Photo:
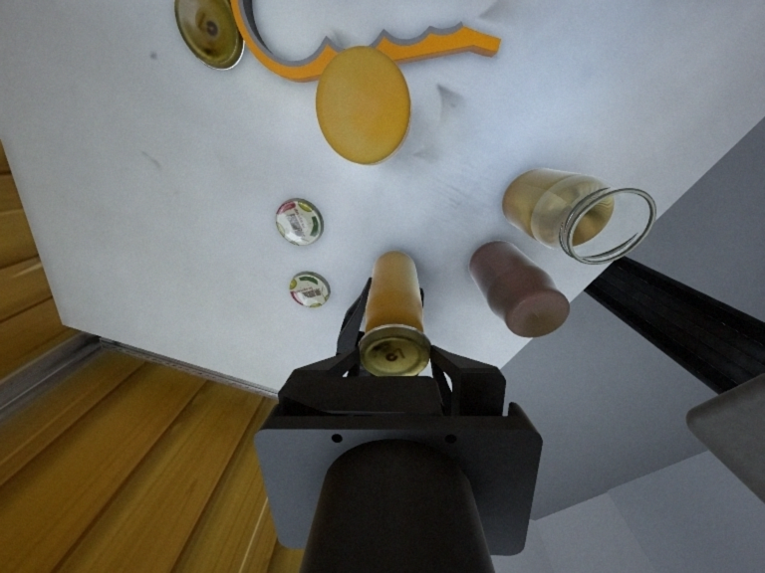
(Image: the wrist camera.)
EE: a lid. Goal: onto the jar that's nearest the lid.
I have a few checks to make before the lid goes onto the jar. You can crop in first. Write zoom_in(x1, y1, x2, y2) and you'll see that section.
zoom_in(310, 290, 420, 400)
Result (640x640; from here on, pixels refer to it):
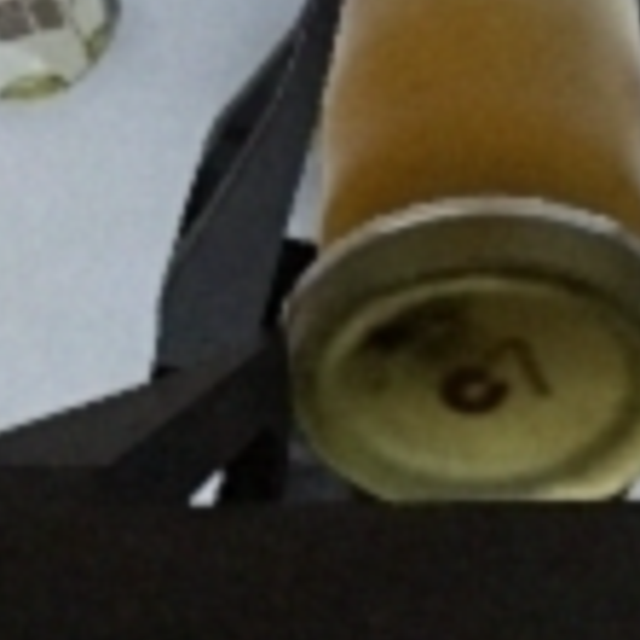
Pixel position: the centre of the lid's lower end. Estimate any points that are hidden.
(491, 345)
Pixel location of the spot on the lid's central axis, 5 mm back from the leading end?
(492, 374)
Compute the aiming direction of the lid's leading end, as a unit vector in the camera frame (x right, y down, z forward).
[0.03, -0.57, 0.82]
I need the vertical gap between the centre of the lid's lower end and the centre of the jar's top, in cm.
1.5 cm
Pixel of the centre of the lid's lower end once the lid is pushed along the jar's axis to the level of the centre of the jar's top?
(491, 269)
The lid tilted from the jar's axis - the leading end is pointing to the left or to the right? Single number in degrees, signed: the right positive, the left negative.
-1
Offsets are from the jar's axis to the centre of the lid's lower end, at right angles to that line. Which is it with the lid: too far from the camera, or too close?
Too close to the camera, 2 mm.
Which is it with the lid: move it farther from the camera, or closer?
Move it farther from the camera, 2 mm.
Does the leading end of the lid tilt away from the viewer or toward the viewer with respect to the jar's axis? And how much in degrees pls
toward, 4°
